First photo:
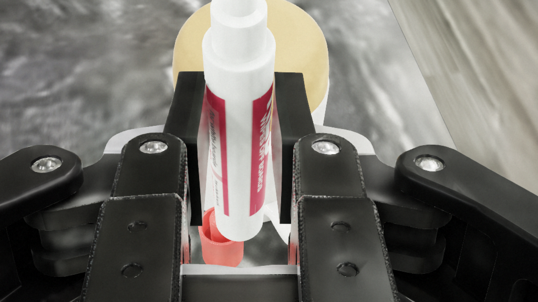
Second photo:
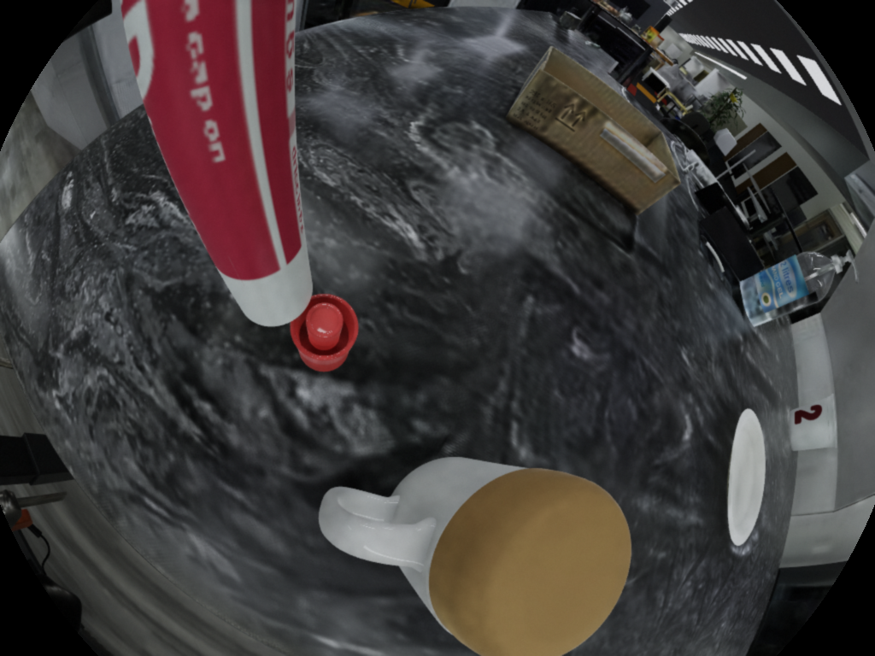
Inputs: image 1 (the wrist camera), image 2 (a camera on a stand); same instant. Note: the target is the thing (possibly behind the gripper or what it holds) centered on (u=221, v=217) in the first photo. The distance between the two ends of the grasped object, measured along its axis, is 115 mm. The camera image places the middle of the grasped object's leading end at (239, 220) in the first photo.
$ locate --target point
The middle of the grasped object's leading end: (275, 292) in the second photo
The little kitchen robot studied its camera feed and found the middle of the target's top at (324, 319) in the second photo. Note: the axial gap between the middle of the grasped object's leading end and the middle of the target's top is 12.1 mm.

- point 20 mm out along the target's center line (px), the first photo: (221, 186)
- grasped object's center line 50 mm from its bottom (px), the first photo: (239, 144)
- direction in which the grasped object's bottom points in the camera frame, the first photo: [-0.04, 0.54, 0.84]
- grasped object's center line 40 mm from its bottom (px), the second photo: (228, 134)
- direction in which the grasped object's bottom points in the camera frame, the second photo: [-0.24, 0.39, 0.89]
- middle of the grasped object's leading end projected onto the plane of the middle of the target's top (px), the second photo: (281, 311)
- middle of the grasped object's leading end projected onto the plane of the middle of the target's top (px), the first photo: (239, 238)

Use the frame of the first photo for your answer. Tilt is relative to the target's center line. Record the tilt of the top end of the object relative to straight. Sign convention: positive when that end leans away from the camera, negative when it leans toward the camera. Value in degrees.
-7°

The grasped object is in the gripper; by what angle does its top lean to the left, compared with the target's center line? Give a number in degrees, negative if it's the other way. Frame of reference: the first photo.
1

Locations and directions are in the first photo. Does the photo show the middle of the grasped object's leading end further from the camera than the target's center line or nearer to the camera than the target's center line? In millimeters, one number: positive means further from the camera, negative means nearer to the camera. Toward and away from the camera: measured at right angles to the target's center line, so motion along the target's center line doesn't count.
-9.4

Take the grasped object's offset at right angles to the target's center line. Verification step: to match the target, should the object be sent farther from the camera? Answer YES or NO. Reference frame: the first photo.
YES

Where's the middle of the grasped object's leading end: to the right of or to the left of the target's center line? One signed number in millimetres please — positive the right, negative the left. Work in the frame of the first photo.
6.5

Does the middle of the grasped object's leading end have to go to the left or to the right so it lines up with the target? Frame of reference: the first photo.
left
